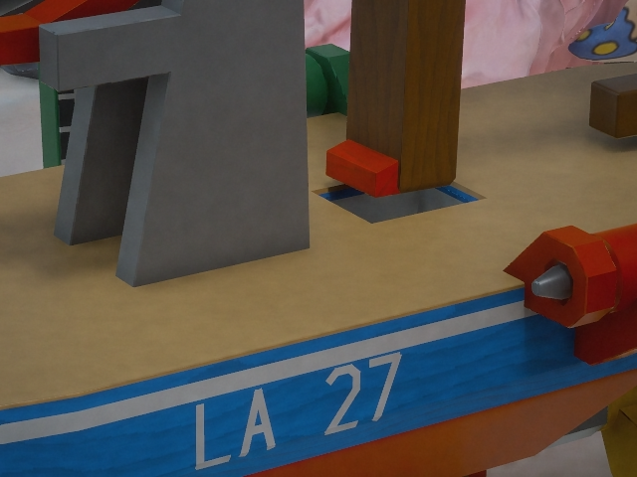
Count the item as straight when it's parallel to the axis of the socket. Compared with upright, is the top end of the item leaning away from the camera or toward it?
away

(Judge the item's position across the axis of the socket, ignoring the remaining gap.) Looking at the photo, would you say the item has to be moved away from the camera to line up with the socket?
No

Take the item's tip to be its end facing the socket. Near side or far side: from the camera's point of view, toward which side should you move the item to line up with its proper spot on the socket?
Near side

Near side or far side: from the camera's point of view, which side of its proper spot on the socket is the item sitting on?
Far side

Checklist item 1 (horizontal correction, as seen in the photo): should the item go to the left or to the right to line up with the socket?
Right

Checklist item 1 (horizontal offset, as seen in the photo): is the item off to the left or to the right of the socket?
Left

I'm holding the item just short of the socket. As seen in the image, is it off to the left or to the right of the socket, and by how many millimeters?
To the left, 2 mm
